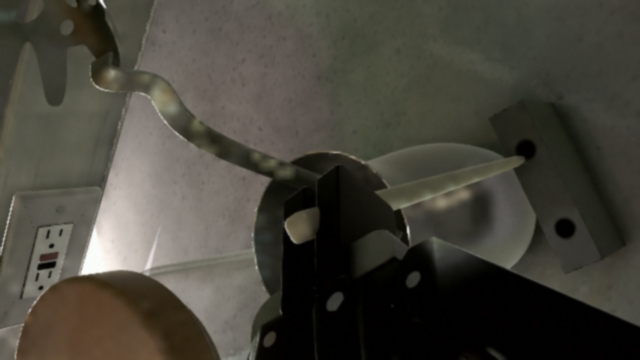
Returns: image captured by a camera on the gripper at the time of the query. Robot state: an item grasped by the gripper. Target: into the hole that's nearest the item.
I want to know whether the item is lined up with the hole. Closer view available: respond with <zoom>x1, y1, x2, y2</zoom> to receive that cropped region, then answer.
<zoom>470, 100, 570, 200</zoom>
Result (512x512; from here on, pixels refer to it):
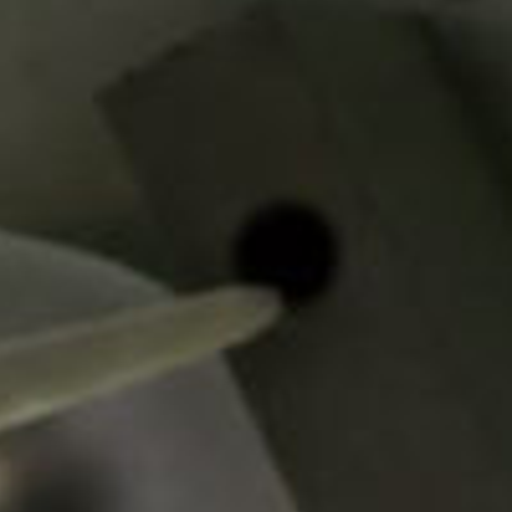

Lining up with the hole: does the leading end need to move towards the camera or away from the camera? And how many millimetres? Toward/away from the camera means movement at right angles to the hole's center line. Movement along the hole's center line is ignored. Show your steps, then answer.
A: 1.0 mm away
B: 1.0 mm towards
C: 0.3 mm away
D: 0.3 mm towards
Leading end at (270, 303), hole at (286, 254)
Gap along the axis ≈ 2.3 mm
Pushed straight in, it lands at (278, 302)
Its miss has a component of 10.4 px away from the camera
Scale that way ≈ 10.0 px/mm
Offset = 10.4 / 10.0 = 1.0 mm
=> B

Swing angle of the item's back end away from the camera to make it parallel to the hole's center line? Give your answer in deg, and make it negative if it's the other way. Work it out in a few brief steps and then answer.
If it were straight, the item would be seen about 19° from end-on
It's seen about 12° from end-on
Its back end leans 19 - 12 = 7° towards the camera, so its leading end points away from the camera
=> 7

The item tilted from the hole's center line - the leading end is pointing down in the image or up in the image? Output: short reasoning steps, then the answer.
Leading end at (270, 303)
50 mm back along its center line: (146, 341)
If it were straight, that would be at (78, 319)
The difference has a component of 26.2 px down in the image
At about 11.56 px/mm, that's 26.2 / 11.56 = 2.3 mm
Its back end leans asin(2.3 / 50) = 3° that way, so its leading end points up in the image
=> Up
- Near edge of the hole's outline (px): (335, 251)
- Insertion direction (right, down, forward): [0.57, -0.05, 0.82]
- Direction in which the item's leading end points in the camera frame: [0.47, -0.09, 0.88]
